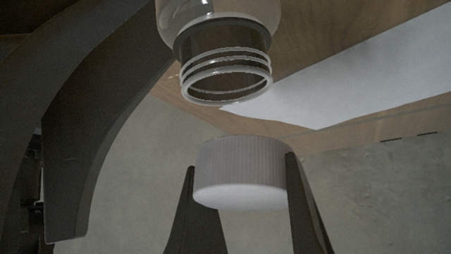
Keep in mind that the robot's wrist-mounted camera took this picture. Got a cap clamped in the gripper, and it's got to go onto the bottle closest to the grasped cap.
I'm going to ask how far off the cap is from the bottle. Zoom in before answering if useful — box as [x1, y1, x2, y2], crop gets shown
[140, 30, 330, 220]
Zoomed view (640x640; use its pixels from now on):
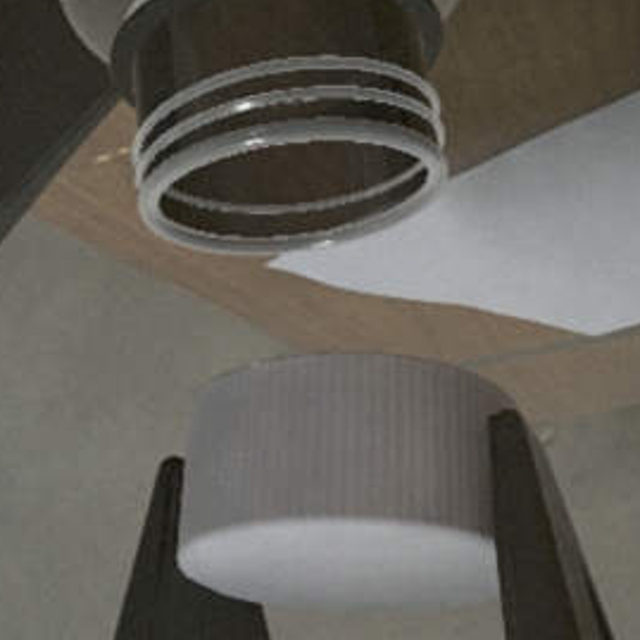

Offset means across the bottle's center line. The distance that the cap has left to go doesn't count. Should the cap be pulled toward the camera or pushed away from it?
pulled

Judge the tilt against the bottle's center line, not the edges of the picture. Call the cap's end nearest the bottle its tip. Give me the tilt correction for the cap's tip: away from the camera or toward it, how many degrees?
Toward the camera, 12°

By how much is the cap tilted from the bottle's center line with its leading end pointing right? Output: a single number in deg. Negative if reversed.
8

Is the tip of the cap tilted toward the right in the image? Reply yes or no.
yes

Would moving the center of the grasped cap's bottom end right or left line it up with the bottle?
Left

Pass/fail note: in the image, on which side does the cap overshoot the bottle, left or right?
Right
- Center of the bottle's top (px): (294, 204)
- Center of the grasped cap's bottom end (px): (344, 415)
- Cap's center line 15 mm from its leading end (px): (342, 546)
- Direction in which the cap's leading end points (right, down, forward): [0.04, -0.89, 0.45]
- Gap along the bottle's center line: 20.5 mm
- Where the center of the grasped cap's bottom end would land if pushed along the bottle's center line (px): (323, 245)
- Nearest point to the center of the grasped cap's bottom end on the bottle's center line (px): (316, 393)
